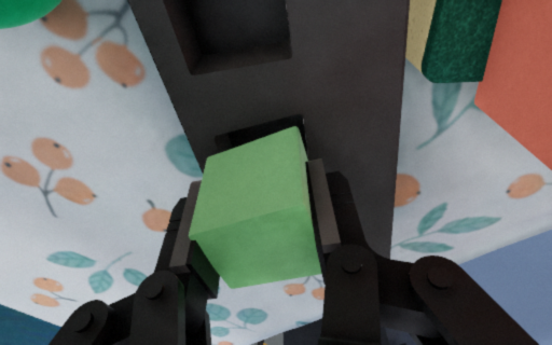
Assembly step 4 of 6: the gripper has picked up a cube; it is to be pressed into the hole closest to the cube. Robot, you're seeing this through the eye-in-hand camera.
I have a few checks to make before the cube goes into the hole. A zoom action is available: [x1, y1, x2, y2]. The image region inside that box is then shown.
[160, 40, 400, 280]
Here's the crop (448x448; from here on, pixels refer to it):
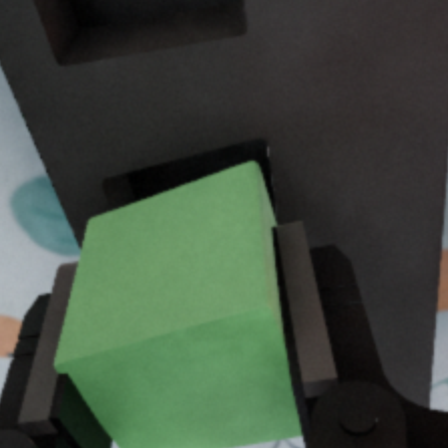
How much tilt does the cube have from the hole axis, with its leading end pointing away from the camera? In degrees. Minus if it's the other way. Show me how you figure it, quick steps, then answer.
Leading end at (195,249)
30 mm back along its center line: (194,358)
If it were straight, that would be at (191,353)
The difference has a component of 4.8 px further from the camera
At about 3.68 px/mm, that's 4.8 / 3.68 = 1.3 mm
Its back end leans asin(1.3 / 30) = 2° that way, so its leading end points nearer to the camera
Answer: -2
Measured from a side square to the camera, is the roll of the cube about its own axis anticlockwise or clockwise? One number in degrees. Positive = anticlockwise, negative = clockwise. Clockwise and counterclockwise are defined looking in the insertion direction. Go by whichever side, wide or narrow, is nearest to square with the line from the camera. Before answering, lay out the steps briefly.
Across its leading end, its midline runs from (116,268) to (278,228)
Square to the camera, that would run from (109,248) to (280,249)
So it's rolled about 19° anticlockwise
Answer: 19
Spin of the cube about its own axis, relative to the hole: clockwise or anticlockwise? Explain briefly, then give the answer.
Across its leading end, its midline runs from (116,268) to (278,228)
Matched to the hole, that would run from (112,262) to (280,235)
So it's rolled about 6° anticlockwise
Answer: anticlockwise
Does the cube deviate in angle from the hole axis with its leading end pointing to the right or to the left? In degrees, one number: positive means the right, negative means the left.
-1
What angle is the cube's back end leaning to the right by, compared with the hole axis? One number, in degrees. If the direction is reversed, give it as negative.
1
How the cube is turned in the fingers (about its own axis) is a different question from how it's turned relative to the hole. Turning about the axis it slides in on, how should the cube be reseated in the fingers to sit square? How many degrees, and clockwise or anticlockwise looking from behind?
5 degrees clockwise
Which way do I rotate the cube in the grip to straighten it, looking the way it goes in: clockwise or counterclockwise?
clockwise
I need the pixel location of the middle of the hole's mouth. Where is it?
(197,222)
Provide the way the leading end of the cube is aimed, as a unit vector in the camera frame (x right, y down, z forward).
[-0.02, -0.66, 0.75]
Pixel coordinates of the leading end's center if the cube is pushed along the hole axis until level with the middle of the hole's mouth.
(196,216)
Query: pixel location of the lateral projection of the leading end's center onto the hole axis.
(196,255)
